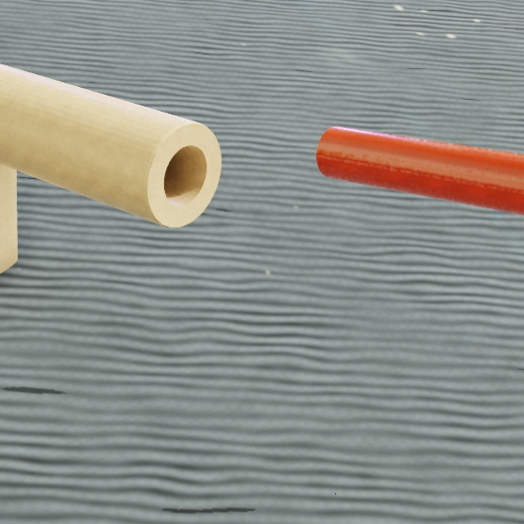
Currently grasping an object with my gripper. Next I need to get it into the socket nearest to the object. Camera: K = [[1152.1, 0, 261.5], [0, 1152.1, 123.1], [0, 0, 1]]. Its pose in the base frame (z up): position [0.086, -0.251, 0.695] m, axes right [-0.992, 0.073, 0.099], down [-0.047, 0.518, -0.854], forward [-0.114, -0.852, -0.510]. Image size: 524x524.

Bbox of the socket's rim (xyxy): [163, 145, 206, 206]
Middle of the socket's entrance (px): (185, 175)
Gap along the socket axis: 21.8 mm
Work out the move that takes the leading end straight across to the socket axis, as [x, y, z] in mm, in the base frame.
[4.7, 6.7, -6.2]
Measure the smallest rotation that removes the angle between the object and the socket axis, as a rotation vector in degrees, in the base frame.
[-5, -6, 4]
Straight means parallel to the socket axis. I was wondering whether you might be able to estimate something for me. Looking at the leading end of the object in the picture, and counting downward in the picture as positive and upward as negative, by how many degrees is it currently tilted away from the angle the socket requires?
+5°
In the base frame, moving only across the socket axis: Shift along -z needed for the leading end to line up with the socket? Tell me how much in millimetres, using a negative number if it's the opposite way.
+6.2
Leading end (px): (333, 152)
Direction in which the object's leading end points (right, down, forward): [-0.71, -0.11, 0.70]
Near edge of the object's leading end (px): (316, 146)
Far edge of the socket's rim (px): (204, 181)
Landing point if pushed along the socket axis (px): (218, 118)
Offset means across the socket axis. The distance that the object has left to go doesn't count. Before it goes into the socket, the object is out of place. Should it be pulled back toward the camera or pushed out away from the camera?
Pulled back
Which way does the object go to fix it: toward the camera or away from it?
Toward the camera, 3.4 mm.
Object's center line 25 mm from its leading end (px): (481, 177)
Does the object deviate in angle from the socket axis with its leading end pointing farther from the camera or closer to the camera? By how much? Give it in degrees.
Farther, 7°
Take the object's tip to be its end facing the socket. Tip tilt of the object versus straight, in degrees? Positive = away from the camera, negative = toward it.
+7°
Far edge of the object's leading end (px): (349, 157)
